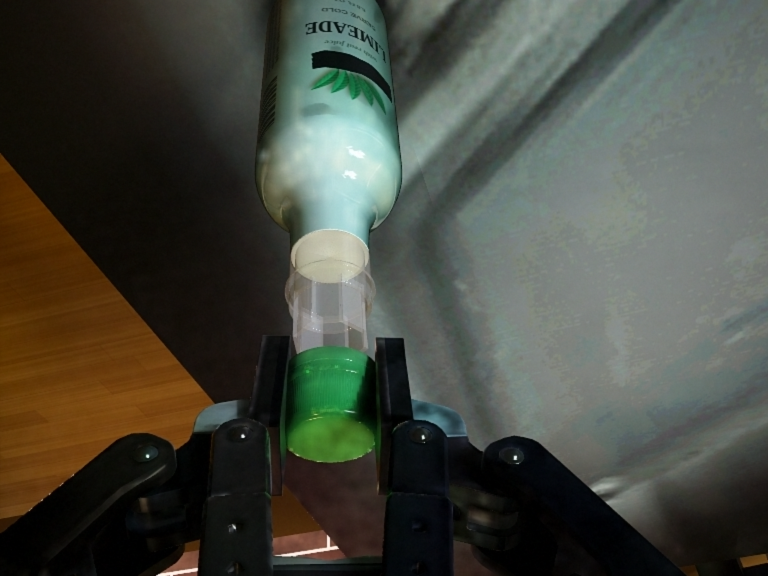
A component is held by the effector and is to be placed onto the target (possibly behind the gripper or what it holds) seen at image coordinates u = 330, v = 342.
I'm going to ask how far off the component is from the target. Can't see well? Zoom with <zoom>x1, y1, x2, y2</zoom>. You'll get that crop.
<zoom>240, 270, 440, 470</zoom>
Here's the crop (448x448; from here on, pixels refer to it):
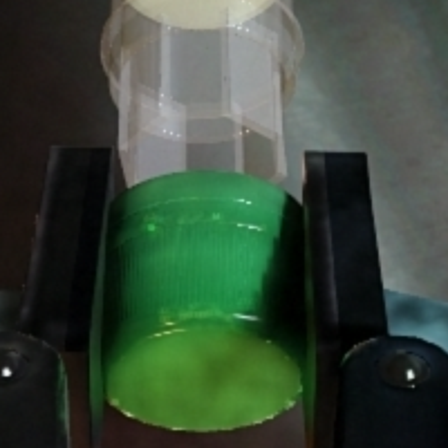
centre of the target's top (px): (203, 162)
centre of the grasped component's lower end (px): (204, 232)
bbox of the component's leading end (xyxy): [96, 168, 311, 291]
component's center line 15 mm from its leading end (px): (204, 344)
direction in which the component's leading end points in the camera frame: [-0.05, -0.75, 0.66]
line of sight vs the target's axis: 53°
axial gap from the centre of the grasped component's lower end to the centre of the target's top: 8.8 mm
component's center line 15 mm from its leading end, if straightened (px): (205, 343)
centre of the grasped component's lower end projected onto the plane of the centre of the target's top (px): (203, 172)
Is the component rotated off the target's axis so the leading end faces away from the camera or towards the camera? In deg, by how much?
0°
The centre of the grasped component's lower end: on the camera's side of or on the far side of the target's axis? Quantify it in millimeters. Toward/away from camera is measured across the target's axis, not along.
far side, 2.0 mm
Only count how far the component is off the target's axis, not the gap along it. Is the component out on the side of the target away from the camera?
Yes
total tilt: 1°
